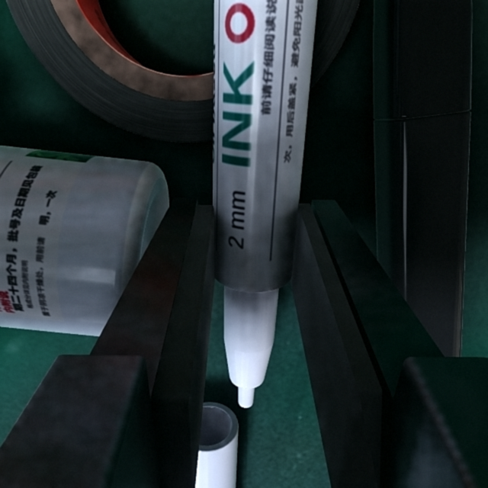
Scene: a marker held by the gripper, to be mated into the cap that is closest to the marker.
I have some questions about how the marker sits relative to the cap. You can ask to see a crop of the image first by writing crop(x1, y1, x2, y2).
crop(70, 198, 360, 488)
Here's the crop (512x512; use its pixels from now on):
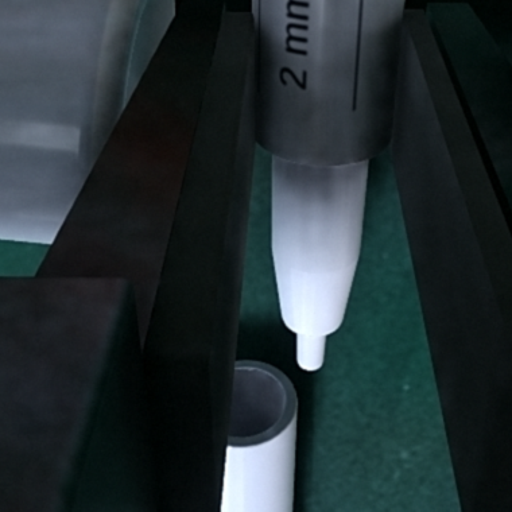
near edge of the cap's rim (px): (241, 436)
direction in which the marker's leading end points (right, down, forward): [-0.04, 0.92, 0.39]
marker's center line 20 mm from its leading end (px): (316, 230)
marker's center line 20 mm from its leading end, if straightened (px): (314, 235)
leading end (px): (309, 367)
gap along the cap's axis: 12.7 mm
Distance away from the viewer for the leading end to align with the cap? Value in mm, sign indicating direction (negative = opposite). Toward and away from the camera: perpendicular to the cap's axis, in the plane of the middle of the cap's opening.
6.1
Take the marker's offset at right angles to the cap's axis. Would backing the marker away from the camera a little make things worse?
No
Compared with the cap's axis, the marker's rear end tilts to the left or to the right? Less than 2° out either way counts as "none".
none
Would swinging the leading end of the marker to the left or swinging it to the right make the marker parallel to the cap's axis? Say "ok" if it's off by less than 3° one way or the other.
ok
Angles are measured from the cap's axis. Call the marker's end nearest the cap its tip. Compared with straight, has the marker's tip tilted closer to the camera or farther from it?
Closer to the camera.
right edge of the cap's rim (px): (284, 400)
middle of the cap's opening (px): (243, 400)
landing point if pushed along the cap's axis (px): (307, 438)
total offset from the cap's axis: 10.5 mm
